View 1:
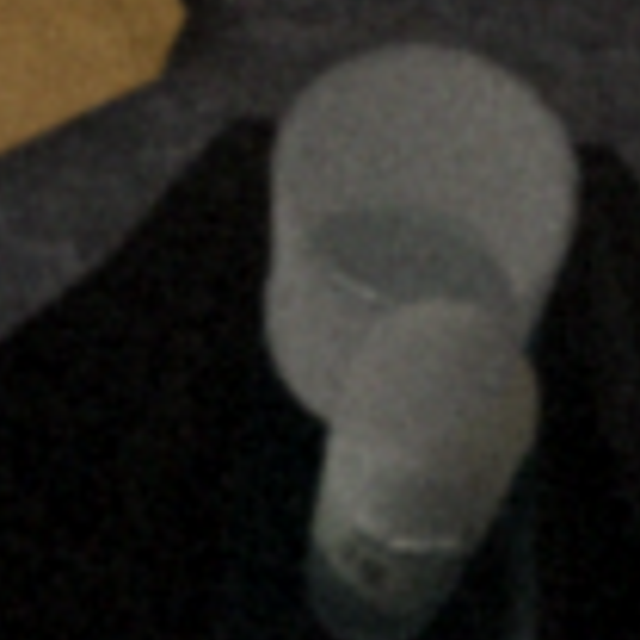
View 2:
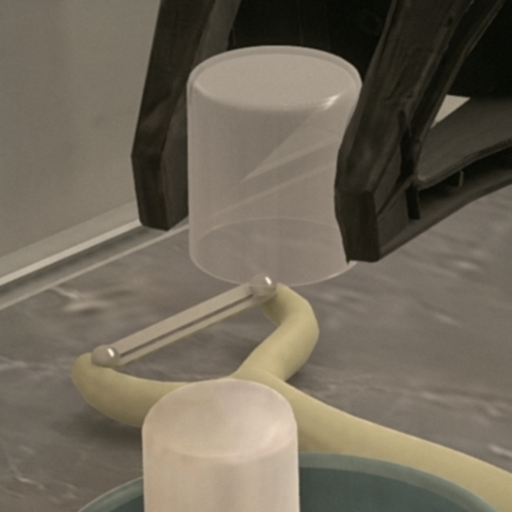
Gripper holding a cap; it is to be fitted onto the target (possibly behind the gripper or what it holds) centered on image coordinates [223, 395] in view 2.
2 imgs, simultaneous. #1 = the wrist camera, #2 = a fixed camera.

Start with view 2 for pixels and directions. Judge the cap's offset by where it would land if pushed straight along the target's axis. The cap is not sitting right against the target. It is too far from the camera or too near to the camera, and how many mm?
Too near to the camera, by 1 mm.

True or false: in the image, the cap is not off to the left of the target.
True

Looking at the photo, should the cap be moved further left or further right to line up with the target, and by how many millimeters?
Further left, 8 mm

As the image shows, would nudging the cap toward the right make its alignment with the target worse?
Yes
